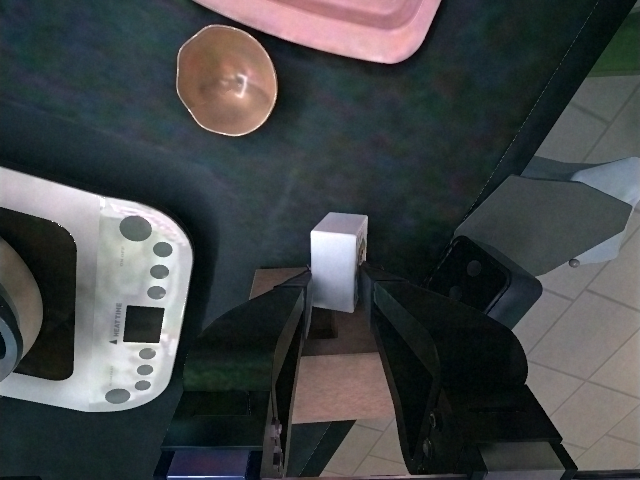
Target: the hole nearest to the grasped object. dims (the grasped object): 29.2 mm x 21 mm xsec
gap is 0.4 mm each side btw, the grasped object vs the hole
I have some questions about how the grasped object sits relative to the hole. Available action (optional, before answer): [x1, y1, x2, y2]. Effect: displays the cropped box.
[270, 210, 450, 390]
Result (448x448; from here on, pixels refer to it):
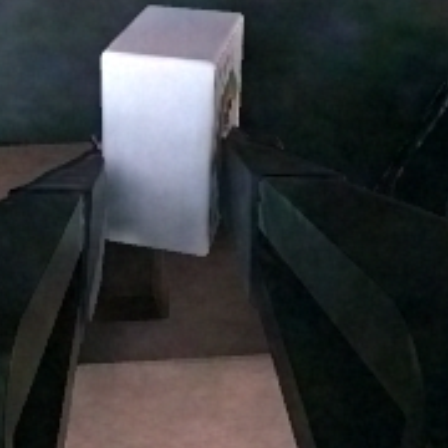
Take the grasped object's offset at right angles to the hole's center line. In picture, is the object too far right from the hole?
Yes
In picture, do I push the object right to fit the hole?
No
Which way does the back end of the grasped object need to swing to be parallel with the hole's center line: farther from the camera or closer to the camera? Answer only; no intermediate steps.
closer
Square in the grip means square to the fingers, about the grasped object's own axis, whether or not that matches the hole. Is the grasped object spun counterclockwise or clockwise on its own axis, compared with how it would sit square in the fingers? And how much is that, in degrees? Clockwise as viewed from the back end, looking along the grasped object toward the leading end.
clockwise, 17.9 deg
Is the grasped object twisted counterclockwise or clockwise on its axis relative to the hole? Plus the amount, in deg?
clockwise, 20.8 deg
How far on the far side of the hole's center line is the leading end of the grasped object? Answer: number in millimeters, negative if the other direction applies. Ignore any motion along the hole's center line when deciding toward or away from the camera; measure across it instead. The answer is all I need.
2.9
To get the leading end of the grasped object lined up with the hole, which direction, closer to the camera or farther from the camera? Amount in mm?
closer, 2.9 mm
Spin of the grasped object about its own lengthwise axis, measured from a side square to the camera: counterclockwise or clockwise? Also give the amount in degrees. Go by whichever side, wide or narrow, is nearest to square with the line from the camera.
clockwise, 13.3 deg
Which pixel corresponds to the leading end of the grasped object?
(173, 209)
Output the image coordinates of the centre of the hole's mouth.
(111, 269)
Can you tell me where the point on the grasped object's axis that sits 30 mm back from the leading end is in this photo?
(176, 65)
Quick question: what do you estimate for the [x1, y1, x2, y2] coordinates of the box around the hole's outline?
[54, 222, 174, 325]
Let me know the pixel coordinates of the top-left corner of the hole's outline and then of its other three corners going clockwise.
(56, 227), (158, 222), (174, 318), (54, 325)
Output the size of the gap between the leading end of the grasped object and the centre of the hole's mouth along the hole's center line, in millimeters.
12.1 mm
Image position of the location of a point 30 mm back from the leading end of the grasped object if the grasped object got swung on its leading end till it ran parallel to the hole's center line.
(175, 68)
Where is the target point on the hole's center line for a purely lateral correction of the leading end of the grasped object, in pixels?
(109, 218)
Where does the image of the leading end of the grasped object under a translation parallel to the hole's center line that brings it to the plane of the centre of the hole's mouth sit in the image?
(172, 260)
